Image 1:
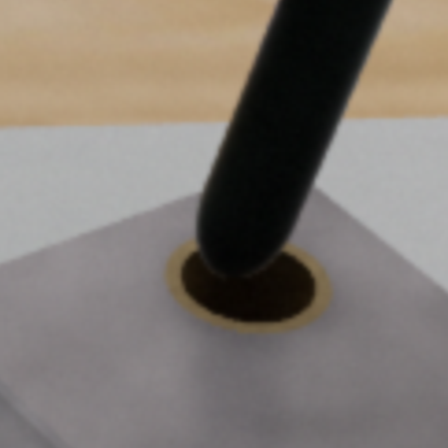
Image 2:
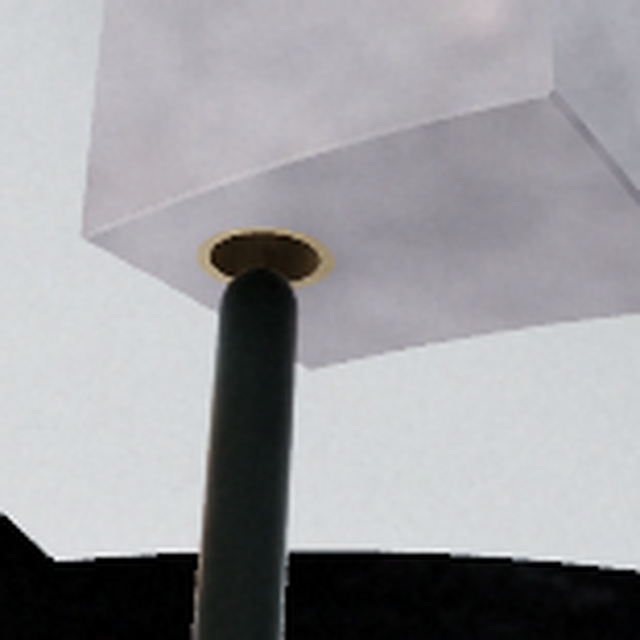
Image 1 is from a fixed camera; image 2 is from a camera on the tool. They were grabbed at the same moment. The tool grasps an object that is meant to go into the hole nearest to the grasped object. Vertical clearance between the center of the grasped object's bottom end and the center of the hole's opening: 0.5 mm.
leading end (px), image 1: [222, 271]
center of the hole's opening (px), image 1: [248, 281]
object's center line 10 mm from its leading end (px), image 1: [265, 168]
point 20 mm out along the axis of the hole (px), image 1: [283, 60]
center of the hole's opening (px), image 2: [264, 259]
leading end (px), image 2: [261, 272]
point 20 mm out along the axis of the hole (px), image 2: [257, 418]
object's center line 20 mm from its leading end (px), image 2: [252, 409]
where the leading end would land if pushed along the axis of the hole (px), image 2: [261, 269]
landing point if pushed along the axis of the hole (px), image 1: [222, 276]
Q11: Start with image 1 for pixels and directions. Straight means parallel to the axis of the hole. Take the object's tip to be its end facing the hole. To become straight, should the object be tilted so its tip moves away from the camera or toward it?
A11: It should be tilted so its tip moves away from the camera.
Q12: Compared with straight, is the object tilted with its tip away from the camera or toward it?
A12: It's tilted with its tip toward the camera.
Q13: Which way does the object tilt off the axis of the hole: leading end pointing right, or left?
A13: left
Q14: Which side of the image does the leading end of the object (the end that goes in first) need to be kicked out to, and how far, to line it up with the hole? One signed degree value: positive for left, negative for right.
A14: -11°
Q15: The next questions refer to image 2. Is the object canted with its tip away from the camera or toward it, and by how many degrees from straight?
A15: Tip away from the camera, 12°
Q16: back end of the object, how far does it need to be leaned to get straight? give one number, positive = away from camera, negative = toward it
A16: +12°
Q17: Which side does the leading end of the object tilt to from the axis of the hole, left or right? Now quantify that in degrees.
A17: 1° right
